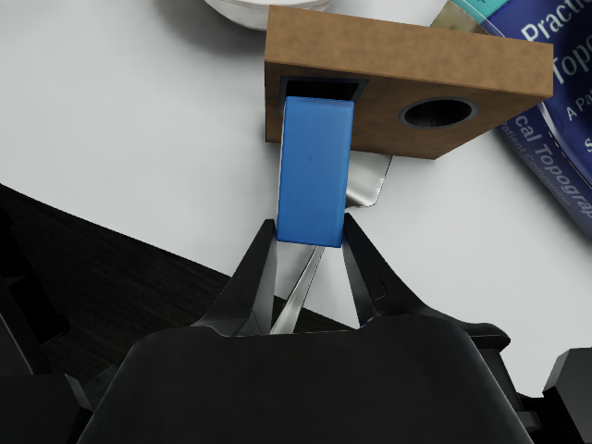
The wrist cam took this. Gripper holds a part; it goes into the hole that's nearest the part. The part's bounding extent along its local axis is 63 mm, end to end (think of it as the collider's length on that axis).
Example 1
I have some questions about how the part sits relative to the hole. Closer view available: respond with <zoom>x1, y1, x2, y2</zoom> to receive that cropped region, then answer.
<zoom>240, 60, 530, 350</zoom>
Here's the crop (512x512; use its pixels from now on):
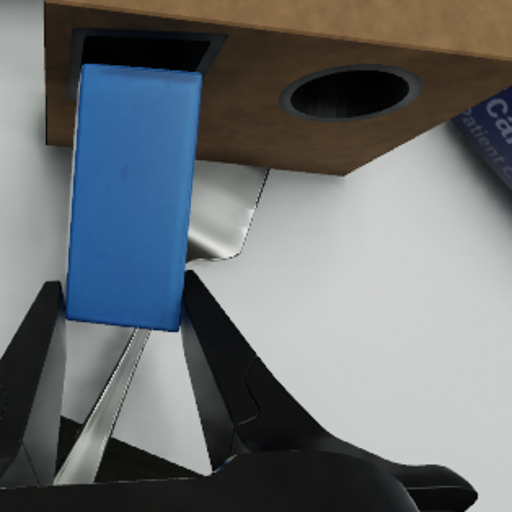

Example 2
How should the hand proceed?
Swing the part's tail end 11 deg toward the camera, pivoting on its leading end. Move the part 1 mm right and 3 mm away from the camera. Then push it straight in.

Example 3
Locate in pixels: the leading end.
(133, 81)

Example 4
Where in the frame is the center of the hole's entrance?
(136, 71)

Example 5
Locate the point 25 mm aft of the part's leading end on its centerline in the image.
(125, 176)

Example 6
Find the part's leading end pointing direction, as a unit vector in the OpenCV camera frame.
[0.08, -0.99, -0.11]

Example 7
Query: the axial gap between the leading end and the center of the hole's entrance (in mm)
4

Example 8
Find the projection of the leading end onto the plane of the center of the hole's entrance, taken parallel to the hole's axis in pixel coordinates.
(134, 66)

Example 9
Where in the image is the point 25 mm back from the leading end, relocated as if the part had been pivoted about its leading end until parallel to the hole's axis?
(126, 173)
